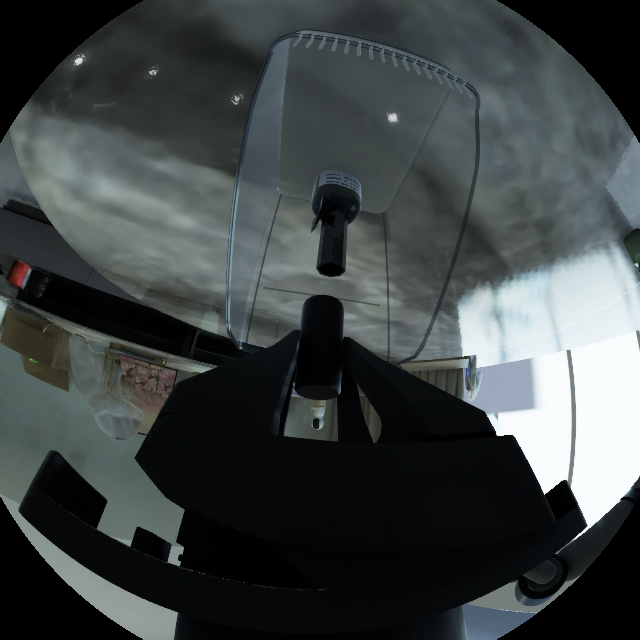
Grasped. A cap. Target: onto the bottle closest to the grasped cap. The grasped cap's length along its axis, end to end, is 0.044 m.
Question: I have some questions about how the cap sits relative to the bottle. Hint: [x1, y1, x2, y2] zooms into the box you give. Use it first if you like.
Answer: [220, 250, 440, 470]
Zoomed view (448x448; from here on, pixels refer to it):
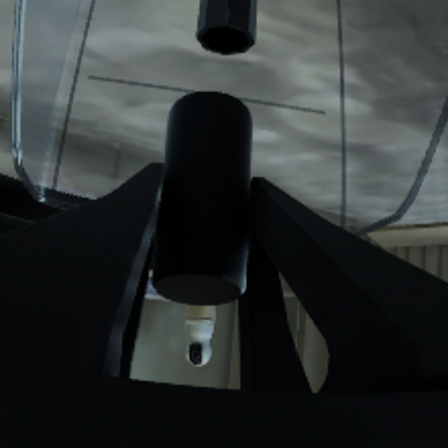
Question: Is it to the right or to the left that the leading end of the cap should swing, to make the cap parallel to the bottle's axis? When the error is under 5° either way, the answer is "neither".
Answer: neither
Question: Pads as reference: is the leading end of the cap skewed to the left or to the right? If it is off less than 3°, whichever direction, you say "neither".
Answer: neither
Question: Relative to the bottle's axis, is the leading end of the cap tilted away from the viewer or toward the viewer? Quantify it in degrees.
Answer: away, 17°
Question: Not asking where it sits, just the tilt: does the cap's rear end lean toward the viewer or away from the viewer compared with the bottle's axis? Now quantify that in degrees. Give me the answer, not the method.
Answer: toward, 17°
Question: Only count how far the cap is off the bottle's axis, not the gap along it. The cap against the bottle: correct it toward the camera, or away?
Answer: away
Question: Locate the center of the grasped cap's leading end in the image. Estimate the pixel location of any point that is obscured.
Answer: x=210, y=119
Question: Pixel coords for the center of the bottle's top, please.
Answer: x=225, y=40
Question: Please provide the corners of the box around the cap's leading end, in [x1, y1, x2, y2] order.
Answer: [168, 90, 252, 145]
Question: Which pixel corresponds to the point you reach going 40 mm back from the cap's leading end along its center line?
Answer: x=199, y=272
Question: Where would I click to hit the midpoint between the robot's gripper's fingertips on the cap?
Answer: x=203, y=193
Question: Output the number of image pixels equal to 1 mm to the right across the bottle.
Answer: 3.7
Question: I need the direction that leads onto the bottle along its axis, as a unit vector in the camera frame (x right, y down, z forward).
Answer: [0.09, -0.93, 0.36]
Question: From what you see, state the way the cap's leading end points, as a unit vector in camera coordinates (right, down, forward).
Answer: [0.06, -0.79, 0.61]
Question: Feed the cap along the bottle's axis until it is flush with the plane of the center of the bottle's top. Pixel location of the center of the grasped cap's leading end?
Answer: x=217, y=34
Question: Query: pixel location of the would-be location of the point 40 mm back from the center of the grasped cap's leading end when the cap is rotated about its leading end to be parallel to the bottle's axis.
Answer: x=194, y=285
